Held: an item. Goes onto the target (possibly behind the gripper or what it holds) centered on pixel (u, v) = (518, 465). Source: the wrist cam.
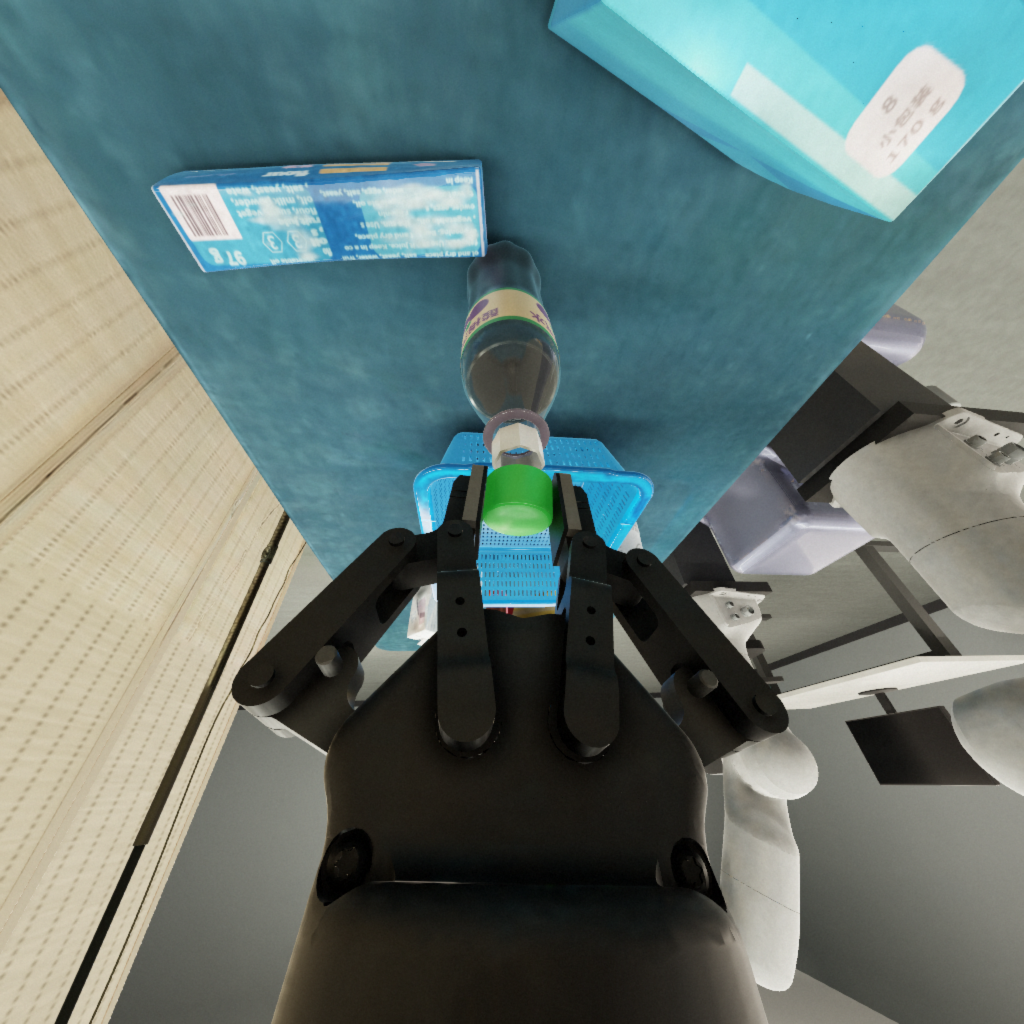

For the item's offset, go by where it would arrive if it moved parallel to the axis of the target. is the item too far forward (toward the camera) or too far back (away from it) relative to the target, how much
too far back, 1.7 mm
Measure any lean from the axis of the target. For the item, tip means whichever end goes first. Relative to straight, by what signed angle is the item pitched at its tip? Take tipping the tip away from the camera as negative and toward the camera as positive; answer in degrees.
+6°
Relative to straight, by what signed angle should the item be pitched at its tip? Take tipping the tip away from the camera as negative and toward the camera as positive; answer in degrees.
-6°
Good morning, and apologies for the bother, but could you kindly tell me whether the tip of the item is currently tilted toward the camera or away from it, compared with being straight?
Toward
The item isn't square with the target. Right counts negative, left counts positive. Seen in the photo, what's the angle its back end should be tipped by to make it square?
-6°
